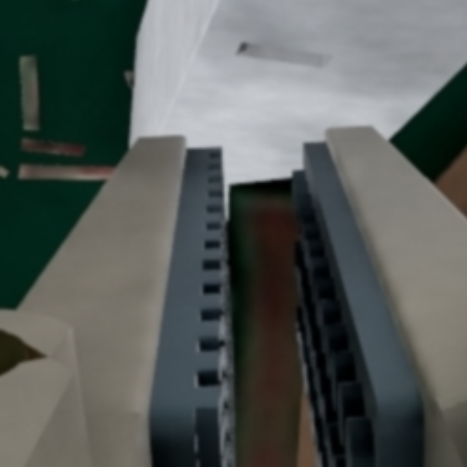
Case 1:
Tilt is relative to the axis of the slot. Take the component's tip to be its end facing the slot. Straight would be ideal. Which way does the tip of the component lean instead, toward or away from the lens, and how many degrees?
Toward the lens, 5.6°

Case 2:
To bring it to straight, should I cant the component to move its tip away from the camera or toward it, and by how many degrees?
Tip away from the camera, 5.6°
